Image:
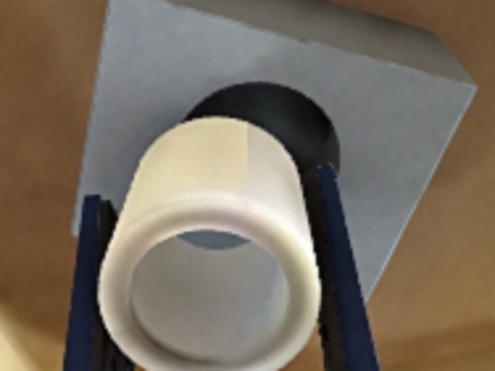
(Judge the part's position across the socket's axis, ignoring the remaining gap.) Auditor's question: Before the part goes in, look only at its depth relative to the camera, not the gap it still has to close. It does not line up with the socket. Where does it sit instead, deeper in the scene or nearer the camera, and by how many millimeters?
Deeper in the scene, 5 mm
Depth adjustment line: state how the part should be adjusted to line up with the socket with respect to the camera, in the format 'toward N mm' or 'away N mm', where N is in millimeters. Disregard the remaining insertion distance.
toward 5 mm
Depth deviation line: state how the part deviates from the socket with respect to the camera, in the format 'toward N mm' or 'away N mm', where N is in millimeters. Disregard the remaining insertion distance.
away 5 mm
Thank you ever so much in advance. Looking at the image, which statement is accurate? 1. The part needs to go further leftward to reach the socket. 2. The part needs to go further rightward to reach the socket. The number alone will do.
2
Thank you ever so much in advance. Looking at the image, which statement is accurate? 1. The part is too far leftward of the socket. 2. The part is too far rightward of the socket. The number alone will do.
1
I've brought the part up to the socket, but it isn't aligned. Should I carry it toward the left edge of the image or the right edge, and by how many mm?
The right edge, 9 mm
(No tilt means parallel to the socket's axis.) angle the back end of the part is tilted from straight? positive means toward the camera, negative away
+5°
